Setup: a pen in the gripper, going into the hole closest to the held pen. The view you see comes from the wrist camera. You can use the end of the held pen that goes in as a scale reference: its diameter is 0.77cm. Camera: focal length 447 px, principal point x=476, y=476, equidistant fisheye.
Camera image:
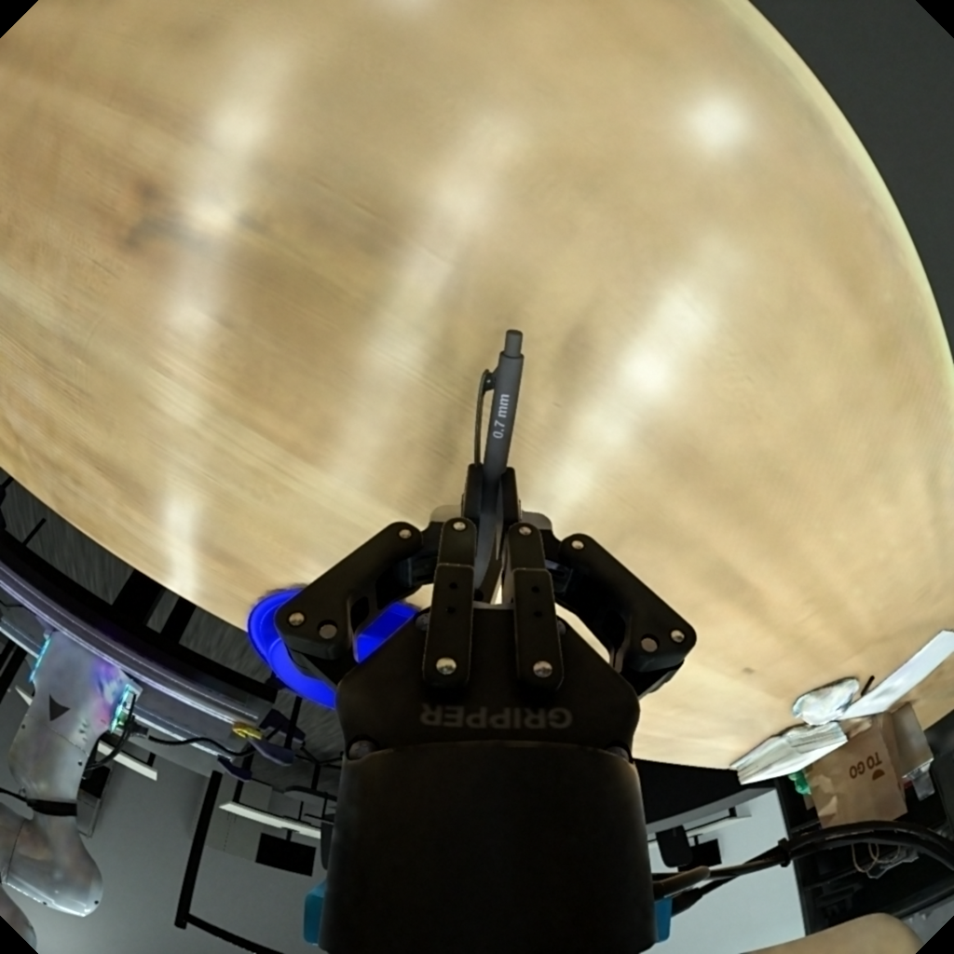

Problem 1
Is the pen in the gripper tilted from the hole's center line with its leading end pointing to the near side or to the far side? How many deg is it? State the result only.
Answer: 0°
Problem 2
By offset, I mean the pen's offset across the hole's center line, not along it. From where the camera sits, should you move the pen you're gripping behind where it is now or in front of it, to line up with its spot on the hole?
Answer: In front
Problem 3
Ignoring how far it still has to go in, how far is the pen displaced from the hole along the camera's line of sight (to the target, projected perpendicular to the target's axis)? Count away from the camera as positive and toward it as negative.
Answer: +6.7 mm
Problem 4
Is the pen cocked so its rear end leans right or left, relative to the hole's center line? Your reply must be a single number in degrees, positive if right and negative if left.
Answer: 0
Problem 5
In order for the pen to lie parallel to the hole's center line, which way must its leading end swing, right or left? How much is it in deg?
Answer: 0°
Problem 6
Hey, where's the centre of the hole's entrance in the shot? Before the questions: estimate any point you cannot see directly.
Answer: x=474, y=595
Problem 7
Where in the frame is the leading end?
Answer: x=475, y=585
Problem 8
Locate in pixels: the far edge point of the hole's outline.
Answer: x=475, y=588
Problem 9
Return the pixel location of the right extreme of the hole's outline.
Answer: x=483, y=597
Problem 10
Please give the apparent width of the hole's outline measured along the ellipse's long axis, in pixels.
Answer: 19
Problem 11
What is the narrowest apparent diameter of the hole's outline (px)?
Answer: 15
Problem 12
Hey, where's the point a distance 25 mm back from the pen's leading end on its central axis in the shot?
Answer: x=480, y=553
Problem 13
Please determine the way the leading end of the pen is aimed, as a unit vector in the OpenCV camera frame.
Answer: [-0.09, 0.81, 0.58]
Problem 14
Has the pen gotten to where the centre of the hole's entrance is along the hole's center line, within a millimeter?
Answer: yes
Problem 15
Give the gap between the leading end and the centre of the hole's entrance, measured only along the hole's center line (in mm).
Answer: 0.3
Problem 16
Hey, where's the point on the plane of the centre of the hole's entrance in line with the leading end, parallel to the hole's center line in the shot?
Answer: x=475, y=586
